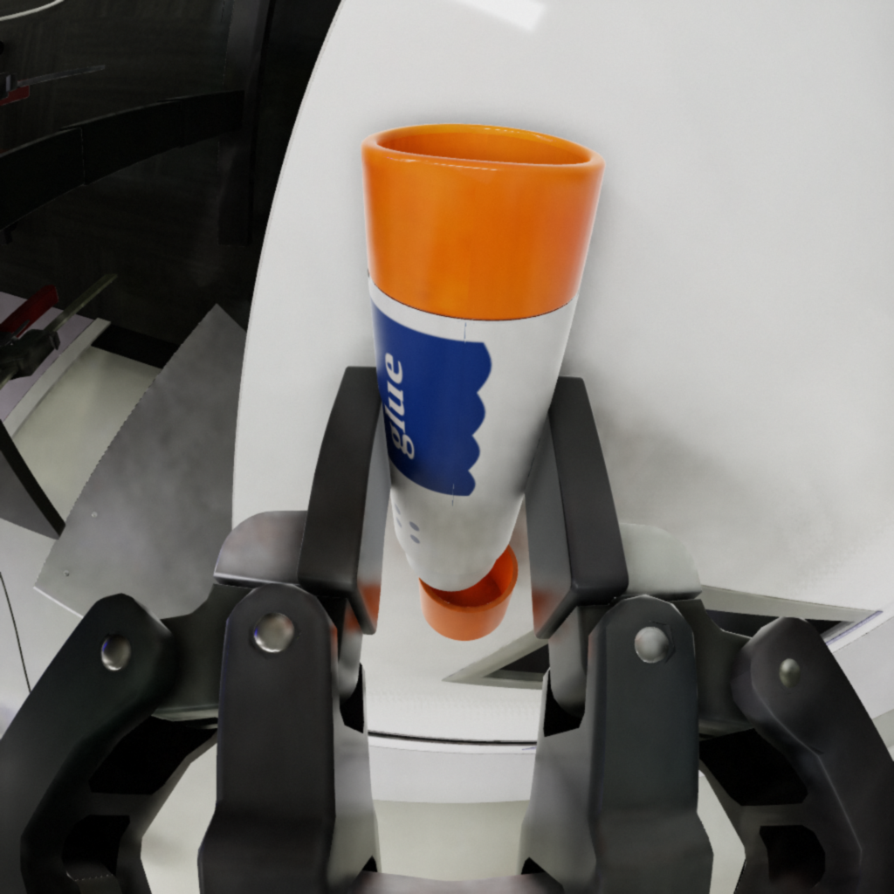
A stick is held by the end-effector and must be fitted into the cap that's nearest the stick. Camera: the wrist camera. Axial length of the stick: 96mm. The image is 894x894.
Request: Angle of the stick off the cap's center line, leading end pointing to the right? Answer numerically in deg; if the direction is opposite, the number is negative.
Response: -1.2

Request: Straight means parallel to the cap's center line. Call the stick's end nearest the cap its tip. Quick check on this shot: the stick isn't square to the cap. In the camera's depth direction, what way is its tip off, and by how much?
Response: Away from the camera, 3.9°

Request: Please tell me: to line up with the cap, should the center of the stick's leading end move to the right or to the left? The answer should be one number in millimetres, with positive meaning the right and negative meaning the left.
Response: 4.9

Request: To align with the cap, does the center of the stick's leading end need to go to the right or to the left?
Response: right

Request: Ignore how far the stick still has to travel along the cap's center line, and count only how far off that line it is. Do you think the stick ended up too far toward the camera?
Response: No

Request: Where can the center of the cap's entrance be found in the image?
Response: (468, 566)

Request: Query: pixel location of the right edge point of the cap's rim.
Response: (513, 569)

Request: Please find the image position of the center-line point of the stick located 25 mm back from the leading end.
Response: (455, 502)

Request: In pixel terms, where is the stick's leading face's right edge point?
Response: (490, 557)

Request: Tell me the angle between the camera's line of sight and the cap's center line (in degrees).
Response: 29.1

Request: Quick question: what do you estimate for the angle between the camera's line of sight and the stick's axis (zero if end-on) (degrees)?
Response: 26.5

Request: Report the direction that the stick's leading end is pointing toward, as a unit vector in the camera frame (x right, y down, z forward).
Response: [-0.03, 0.65, 0.76]

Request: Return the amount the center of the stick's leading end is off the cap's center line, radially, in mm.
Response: 4.9
